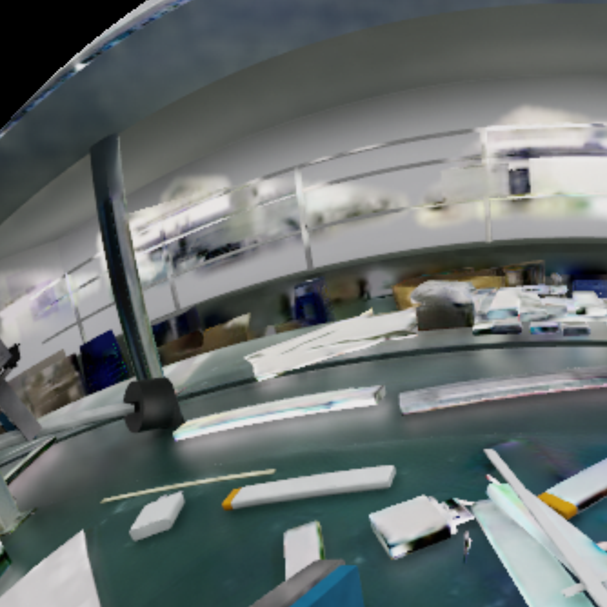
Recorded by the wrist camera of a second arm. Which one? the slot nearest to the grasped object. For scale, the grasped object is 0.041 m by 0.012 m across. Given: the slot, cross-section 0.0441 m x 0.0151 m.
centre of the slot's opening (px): [132, 407]
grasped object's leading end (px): [127, 408]
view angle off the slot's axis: 64°
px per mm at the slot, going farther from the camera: 0.3
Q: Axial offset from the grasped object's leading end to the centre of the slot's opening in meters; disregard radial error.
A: Can't tell exactly at this size: about 0.0000 to 0.0770 m. A closer look would help.
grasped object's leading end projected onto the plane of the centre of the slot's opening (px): [132, 407]
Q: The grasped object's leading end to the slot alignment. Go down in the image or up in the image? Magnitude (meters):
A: Can't tell exactly from this view: probably between 0.0040 m up and 0.0070 m down. A closer look or another angle would help.
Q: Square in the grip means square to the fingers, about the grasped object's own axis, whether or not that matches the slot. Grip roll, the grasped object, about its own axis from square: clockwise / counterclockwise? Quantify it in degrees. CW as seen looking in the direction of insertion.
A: Hard to tell from this view: somewhere between 16° clockwise and 12° counterclockwise. I'd look again from closer, or from another side.
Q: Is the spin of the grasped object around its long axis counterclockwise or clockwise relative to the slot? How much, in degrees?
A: Hard to tell from this view: probably between 22° clockwise and 7° counterclockwise. I'd look again from closer, or from another side.
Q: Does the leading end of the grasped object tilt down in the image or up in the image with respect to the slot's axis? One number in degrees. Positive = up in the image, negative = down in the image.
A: 1
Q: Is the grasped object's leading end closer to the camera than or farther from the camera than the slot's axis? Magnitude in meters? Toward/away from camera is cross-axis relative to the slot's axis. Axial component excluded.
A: Hard to tell from this view: probably between 0.0150 m closer and 0.0100 m farther. A closer look or another angle would help.
